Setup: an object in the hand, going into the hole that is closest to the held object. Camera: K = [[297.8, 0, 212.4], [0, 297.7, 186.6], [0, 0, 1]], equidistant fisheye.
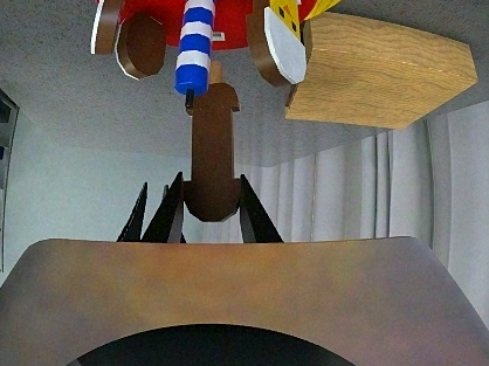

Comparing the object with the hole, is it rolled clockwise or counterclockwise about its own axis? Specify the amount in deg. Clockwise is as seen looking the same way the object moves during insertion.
Hard to tell from this view: probably between 4° clockwise and 26° counterclockwise. A closer look or another angle would help.
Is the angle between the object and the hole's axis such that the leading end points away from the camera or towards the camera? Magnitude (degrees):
away, 5°
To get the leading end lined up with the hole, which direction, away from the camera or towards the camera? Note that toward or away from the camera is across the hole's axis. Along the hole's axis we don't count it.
towards
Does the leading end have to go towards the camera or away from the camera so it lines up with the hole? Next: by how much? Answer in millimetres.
towards, 2.3 mm
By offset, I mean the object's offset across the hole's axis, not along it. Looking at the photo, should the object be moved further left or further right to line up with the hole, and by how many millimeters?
Further left, 1.7 mm
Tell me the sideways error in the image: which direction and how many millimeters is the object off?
Right, 1.7 mm
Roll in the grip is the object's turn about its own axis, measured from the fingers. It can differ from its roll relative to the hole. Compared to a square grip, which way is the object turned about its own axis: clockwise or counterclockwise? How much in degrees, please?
Hard to tell from this view: somewhere between 8° clockwise and 23° counterclockwise. I'd look again from closer, or from another side.
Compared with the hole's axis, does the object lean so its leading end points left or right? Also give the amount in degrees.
left, 3°
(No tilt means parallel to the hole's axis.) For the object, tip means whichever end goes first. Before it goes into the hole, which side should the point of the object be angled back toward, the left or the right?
It should be angled back toward the right.
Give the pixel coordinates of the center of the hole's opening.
(211,36)
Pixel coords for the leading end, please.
(212,61)
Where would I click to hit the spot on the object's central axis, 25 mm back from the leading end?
(213,102)
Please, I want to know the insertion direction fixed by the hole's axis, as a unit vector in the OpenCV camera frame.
[0.06, -0.99, 0.10]
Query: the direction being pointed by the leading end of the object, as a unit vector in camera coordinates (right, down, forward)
[0.00, -0.98, 0.18]
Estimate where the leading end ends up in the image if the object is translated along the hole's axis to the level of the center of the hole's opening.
(214,39)
